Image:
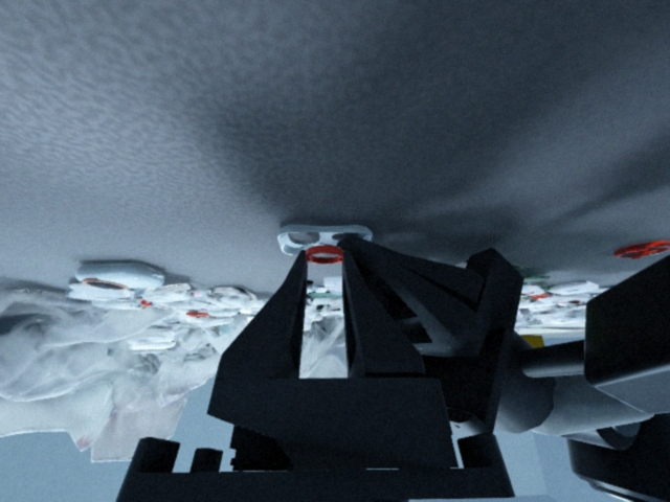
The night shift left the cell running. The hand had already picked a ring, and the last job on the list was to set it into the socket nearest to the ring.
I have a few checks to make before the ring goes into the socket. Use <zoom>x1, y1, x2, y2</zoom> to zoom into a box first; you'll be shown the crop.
<zoom>230, 150, 410, 330</zoom>
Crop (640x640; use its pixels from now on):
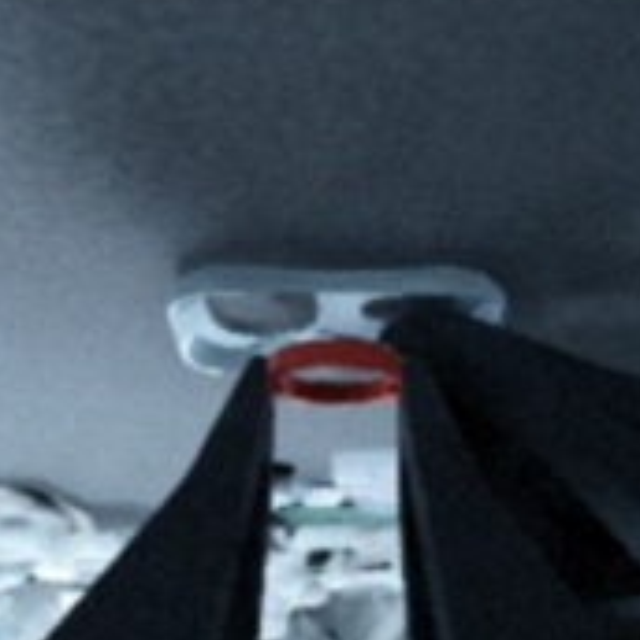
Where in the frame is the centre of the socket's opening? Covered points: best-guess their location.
[337, 336]
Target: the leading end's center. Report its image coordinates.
[336, 363]
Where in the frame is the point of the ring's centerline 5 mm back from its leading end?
[335, 393]
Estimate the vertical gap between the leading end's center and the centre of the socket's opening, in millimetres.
6 mm
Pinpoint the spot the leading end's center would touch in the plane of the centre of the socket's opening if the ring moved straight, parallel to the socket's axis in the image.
[336, 331]
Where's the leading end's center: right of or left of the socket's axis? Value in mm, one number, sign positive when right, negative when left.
0
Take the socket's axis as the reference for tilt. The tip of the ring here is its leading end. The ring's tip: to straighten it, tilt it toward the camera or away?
Away, by 5.8°.
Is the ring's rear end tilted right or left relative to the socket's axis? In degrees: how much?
Left, 0.6°
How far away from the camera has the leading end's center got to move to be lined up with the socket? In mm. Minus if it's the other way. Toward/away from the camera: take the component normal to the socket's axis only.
2
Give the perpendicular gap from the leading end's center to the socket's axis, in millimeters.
2 mm
